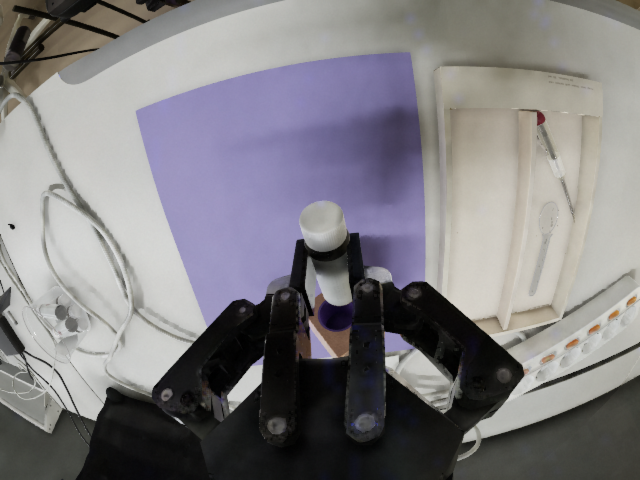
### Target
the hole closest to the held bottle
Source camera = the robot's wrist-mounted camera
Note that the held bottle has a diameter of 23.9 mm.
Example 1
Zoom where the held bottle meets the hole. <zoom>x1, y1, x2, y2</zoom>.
<zoom>270, 160, 480, 370</zoom>
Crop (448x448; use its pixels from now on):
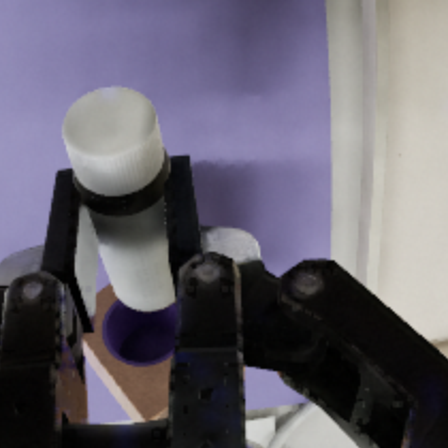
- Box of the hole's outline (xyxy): [105, 293, 182, 362]
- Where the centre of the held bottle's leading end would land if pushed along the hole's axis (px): [160, 321]

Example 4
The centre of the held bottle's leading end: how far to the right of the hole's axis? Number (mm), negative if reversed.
6.1

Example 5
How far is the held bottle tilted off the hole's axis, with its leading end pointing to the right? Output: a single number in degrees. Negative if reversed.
1
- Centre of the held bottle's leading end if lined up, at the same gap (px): [132, 286]
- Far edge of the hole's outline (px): [135, 294]
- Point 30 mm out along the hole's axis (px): [132, 287]
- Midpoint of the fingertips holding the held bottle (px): [128, 190]

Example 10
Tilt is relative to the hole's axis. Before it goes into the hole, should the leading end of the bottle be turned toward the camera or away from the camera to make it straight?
toward
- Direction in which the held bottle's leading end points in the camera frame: [0.17, 0.59, 0.79]
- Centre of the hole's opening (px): [143, 327]
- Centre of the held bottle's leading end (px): [150, 280]
